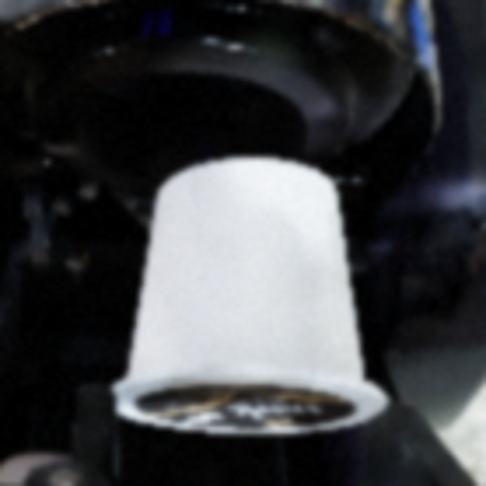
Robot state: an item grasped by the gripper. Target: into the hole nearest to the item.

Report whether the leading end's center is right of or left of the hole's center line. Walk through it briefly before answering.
Leading end at [245, 200], hole at [186, 136]
Gap along the axis ≈ 9.9 mm
Pushed straight in, it lands at [246, 155]
Its miss has a component of 61.4 px right
Scale that way ≈ 4.98 px/mm
Offset = 61.4 / 4.98 = 12.3 mm
=> Right

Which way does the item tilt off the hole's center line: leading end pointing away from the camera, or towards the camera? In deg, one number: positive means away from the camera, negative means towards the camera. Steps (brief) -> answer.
If it were straight, the item would be seen about 67° from end-on
It's seen about 65° from end-on
Its back end leans 67 - 65 = 2° towards the camera, so its leading end points away from the camera
=> 2

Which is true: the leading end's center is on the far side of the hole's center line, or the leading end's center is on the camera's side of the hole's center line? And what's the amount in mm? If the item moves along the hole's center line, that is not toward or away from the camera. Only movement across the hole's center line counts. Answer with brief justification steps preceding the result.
Leading end at [245, 200], hole at [186, 136]
Gap along the axis ≈ 9.9 mm
Pushed straight in, it lands at [246, 155]
Its miss has a component of 18.9 px away from the camera
Scale that way ≈ 2.29 px/mm
Offset = 18.9 / 2.29 = 8.3 mm
=> 8.3 mm to the far side

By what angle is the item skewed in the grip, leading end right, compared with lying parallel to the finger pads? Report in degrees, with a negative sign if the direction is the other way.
0

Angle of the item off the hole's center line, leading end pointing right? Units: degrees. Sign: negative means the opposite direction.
-1
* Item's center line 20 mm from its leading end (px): [244, 293]
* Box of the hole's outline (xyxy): [69, 72, 307, 185]
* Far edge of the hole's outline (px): [187, 185]
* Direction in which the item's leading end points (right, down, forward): [0.05, -0.96, 0.27]
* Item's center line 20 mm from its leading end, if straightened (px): [243, 294]
